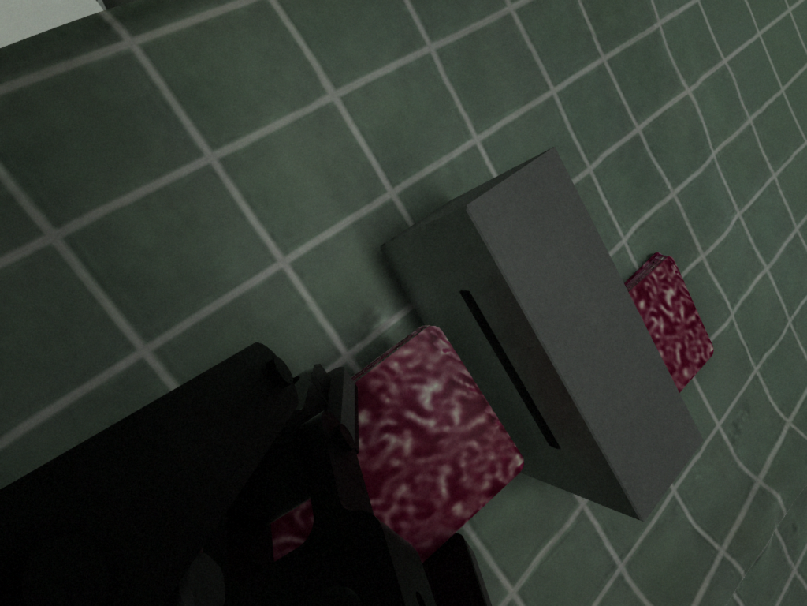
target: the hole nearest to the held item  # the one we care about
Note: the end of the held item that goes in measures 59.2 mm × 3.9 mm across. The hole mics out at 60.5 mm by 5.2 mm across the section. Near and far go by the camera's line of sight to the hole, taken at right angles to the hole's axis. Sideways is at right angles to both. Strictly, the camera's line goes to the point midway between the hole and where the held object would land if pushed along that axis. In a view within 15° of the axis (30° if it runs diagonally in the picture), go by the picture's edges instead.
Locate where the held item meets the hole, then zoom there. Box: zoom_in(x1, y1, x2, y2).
zoom_in(270, 246, 630, 606)
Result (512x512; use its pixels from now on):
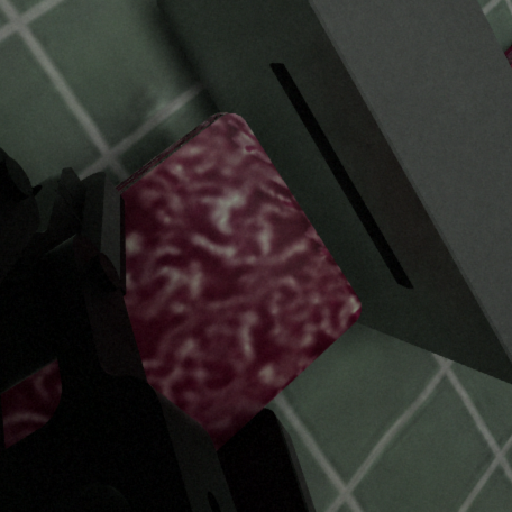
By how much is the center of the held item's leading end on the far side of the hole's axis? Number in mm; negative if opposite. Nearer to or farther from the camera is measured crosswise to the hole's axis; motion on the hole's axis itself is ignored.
5
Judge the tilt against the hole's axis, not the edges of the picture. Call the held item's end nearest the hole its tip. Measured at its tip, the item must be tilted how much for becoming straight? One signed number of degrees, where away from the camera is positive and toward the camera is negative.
+9°
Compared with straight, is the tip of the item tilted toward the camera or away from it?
The tip is tilted 9° toward the camera.
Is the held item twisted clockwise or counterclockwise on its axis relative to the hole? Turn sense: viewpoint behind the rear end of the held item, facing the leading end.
clockwise
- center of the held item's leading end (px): [302, 211]
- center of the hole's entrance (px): [343, 179]
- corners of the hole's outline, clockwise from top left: [268, 63], [282, 61], [415, 289], [398, 284]
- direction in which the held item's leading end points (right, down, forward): [0.79, -0.57, 0.24]
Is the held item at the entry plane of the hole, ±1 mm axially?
no
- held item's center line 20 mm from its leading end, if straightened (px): [236, 271]
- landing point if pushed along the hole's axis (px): [332, 183]
